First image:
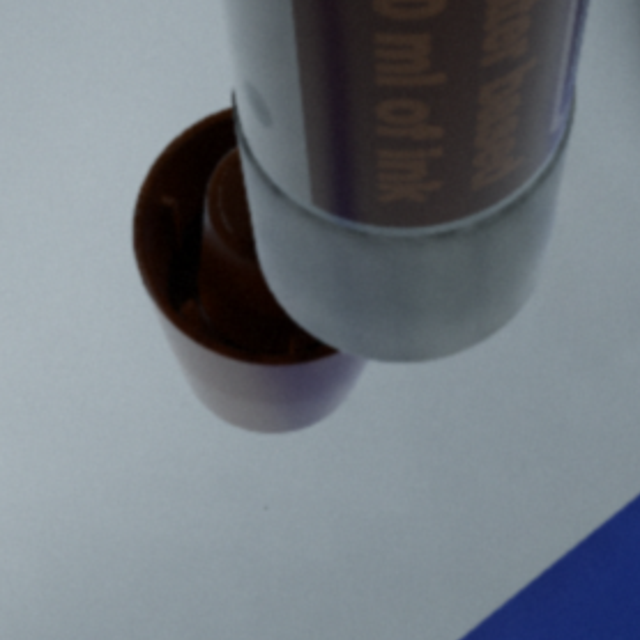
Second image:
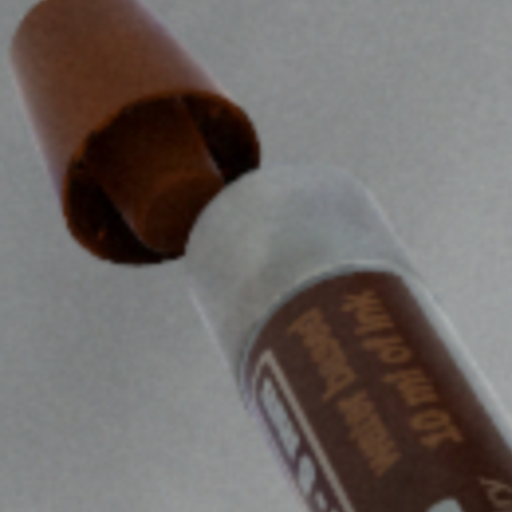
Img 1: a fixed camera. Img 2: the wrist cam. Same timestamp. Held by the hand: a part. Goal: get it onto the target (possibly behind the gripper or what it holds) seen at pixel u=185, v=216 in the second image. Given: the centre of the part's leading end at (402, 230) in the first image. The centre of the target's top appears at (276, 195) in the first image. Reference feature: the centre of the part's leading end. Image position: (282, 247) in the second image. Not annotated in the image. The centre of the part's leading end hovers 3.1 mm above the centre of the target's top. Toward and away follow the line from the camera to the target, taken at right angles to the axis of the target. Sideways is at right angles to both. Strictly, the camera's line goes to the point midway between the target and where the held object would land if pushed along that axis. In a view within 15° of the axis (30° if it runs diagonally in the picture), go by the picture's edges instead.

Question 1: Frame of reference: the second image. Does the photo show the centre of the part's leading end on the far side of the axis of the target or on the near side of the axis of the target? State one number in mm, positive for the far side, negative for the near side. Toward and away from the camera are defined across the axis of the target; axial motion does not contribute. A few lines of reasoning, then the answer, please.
The second image: leading end at (282, 247), target at (185, 216)
The first image: leading end at (402, 230), target at (276, 195)
Let g be the gap along the axis, d the offset away from the second image's camera, and s the offset to the right in the second image
s ≈ 5.7 mm
In the second image it looks 6.6 mm out along the axis: 0.67 g + 0.75 d - 0.02 s = 6.6
In the first image it looks -1.8 mm out along the axis: 0.41 g - 0.83 d + 0.37 s = -1.8
Solving: g = 3.1 mm, d = 6.2 mm
So: 6.2

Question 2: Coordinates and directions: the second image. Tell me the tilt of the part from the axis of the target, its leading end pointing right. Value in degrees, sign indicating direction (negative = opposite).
2

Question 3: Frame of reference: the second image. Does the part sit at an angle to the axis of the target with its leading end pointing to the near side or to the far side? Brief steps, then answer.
If it were straight, the part would be seen about 44° from end-on
It's seen about 38° from end-on
Its tail end leans 44 - 38 = 6° to the near side, so its leading end points to the far side
So: Far side
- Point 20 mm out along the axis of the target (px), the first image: (280, 35)
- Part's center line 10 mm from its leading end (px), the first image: (403, 146)
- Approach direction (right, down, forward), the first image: [-0.06, 0.24, 0.97]
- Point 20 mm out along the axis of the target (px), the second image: (272, 360)
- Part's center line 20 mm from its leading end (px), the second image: (358, 382)
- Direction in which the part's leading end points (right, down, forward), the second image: [-0.29, -0.45, 0.85]
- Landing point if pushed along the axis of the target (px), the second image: (268, 226)
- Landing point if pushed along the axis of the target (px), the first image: (398, 249)
